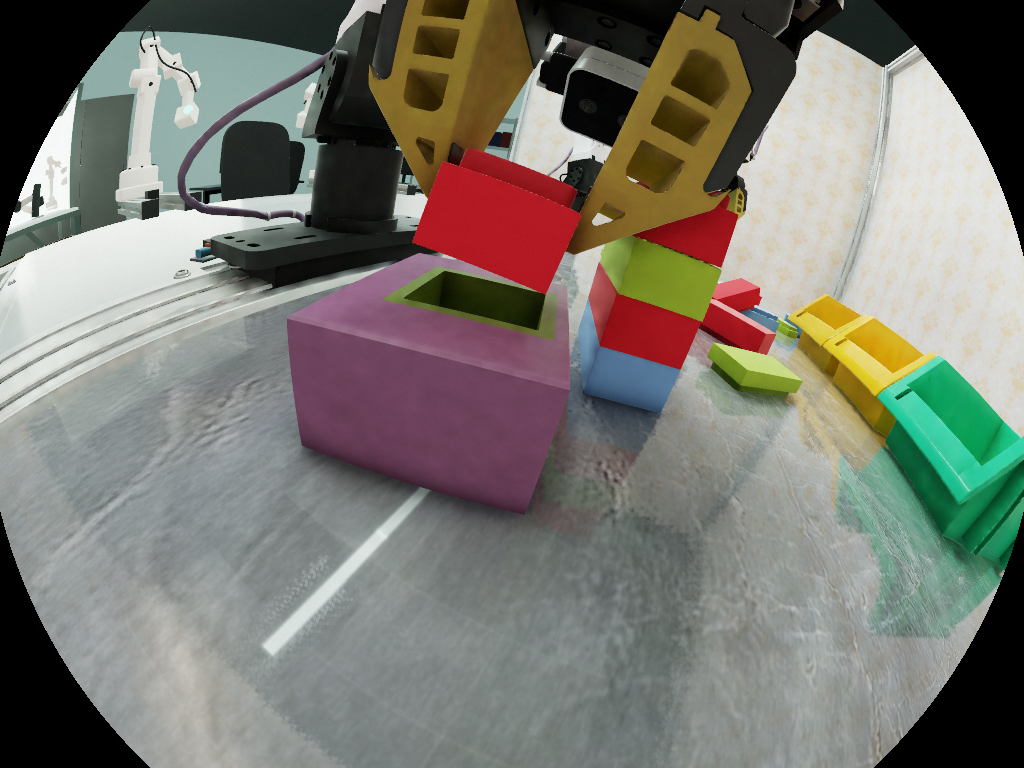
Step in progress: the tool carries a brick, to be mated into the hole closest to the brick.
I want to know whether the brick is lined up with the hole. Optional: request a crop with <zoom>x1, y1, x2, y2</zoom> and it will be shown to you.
<zoom>330, 90, 610, 370</zoom>
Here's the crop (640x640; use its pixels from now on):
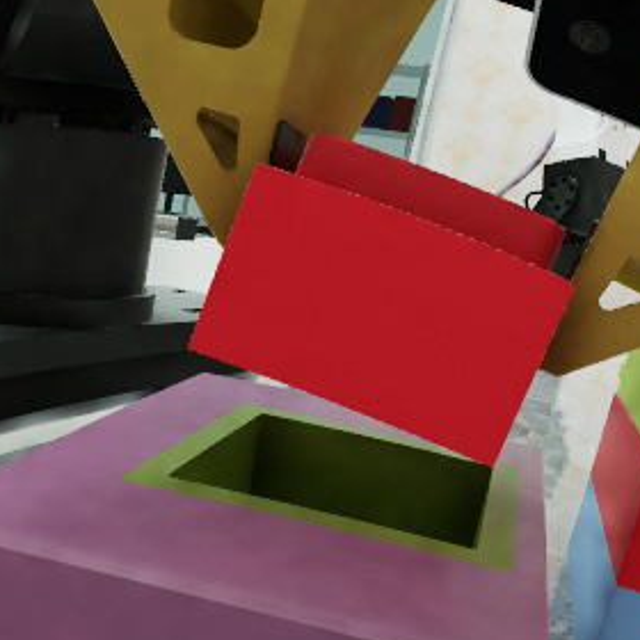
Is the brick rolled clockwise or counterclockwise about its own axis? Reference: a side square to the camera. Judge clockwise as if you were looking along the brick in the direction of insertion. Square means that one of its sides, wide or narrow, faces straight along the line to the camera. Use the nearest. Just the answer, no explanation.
clockwise
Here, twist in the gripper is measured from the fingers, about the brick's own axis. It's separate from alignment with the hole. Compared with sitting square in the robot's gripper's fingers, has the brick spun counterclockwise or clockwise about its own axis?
counterclockwise
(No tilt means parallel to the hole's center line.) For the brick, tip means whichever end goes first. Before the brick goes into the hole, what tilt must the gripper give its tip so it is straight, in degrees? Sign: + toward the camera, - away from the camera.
-4.2°
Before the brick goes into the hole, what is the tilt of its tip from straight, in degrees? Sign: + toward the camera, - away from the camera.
+4.2°
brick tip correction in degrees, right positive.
10.2
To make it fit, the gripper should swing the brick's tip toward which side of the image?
Right
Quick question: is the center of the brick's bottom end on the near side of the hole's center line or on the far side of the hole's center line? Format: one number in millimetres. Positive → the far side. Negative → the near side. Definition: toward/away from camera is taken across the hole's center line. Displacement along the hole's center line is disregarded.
-0.1
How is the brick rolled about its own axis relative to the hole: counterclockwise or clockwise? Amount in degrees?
2.6° counterclockwise
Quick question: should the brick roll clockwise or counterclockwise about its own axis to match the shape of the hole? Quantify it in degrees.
2.6° clockwise
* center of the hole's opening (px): (350, 468)
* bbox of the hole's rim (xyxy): [166, 413, 493, 550]
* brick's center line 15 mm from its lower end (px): (410, 267)
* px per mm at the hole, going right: 8.7
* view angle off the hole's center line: 73.0°
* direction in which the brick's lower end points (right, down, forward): [-0.38, 0.83, 0.40]
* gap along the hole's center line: 9.3 mm
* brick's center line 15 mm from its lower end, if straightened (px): (386, 260)
